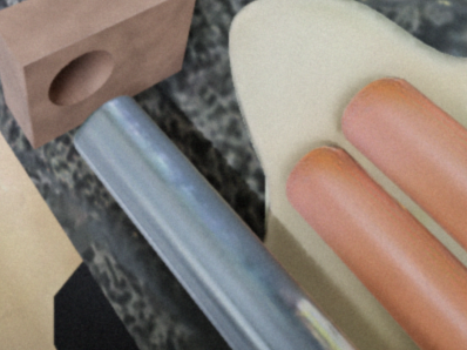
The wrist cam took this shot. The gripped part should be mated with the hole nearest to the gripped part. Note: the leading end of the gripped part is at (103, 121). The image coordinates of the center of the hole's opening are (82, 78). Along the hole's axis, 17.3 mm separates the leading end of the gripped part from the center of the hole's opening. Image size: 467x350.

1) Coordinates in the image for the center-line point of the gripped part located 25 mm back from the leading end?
(154, 182)
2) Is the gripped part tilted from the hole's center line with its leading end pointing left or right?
Left
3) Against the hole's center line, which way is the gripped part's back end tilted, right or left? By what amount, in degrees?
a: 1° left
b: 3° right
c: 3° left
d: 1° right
b
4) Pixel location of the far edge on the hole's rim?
(93, 93)
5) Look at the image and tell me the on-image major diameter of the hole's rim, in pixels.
77
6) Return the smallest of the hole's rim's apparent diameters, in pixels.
39
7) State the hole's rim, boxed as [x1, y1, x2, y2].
[48, 49, 114, 105]
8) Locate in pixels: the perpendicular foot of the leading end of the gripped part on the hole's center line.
(110, 116)
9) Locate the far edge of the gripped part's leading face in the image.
(111, 132)
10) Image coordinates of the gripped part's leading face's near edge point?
(94, 109)
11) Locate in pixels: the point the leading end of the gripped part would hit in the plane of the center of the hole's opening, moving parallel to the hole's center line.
(75, 83)
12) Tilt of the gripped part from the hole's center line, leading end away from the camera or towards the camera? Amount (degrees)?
4° towards
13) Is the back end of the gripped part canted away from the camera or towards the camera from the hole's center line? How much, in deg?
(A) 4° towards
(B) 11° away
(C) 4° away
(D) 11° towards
C
